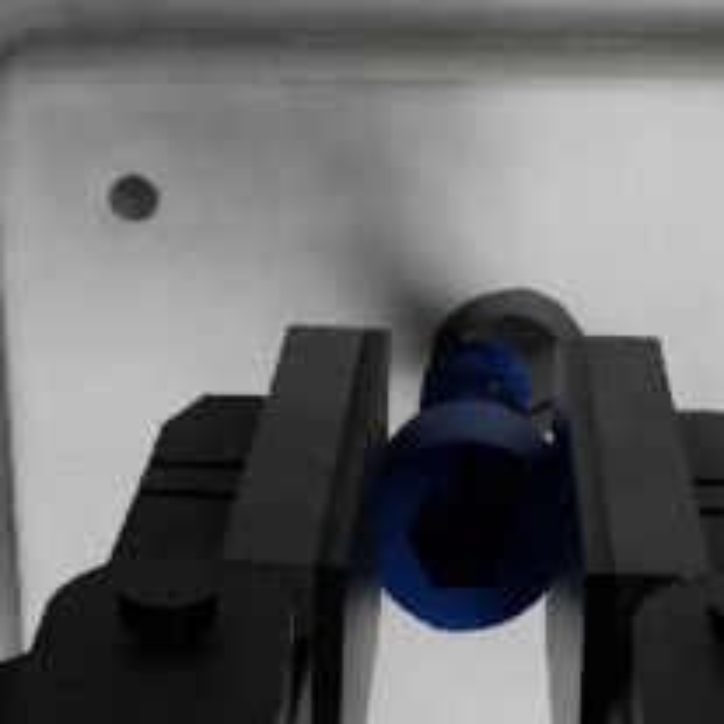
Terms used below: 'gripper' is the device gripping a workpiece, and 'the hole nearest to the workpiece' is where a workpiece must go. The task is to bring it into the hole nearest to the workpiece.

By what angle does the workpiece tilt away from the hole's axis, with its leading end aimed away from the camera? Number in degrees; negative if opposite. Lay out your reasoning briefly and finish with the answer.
Leading end at (476, 389)
20 mm back along its center line: (468, 490)
If it were straight, that would be at (459, 537)
The difference has a component of 45.0 px towards the camera
At about 13.18 px/mm, that's 45.0 / 13.18 = 3.4 mm
Its tail end leans asin(3.4 / 20) = 10° that way, so its leading end points away from the camera
Answer: 10

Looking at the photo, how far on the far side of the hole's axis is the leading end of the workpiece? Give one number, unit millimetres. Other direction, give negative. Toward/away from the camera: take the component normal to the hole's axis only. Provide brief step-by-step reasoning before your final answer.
Leading end at (476, 389), hole at (511, 366)
Gap along the axis ≈ 3.4 mm
Pushed straight in, it lands at (478, 367)
Its miss has a component of 4.5 px away from the camera
Scale that way ≈ 11.7 px/mm
Offset = 4.5 / 11.7 = 0.4 mm
Answer: 0.4
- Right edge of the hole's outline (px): (568, 371)
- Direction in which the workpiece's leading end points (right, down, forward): [0.00, -0.09, 1.00]
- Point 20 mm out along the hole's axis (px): (499, 508)
